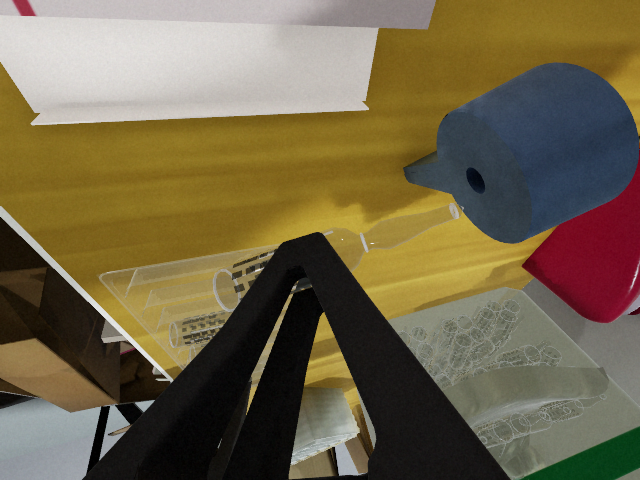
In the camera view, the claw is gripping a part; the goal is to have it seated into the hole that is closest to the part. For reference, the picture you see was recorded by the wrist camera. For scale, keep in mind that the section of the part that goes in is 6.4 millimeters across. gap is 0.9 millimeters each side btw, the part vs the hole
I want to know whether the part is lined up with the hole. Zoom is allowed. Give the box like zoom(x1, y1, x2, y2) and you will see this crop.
zoom(370, 120, 510, 260)
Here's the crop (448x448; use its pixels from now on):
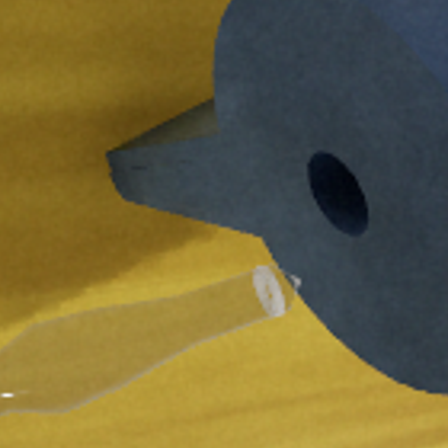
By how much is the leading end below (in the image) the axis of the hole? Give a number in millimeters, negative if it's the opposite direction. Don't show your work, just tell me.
5.6
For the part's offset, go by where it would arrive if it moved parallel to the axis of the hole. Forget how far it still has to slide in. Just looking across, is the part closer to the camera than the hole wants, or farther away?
farther away
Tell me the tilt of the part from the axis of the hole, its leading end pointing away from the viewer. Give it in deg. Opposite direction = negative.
-3
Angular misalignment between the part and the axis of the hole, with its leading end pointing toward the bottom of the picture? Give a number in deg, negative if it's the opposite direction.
7
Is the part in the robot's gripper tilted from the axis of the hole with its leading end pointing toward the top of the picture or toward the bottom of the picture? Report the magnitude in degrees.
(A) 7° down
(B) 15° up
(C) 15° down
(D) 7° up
A
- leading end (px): (300, 280)
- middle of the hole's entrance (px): (336, 194)
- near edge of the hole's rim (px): (357, 182)
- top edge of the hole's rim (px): (314, 153)
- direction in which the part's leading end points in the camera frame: [0.93, -0.33, -0.18]
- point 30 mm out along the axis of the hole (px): (25, 348)
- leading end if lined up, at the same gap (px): (300, 212)
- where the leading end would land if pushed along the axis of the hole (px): (334, 263)
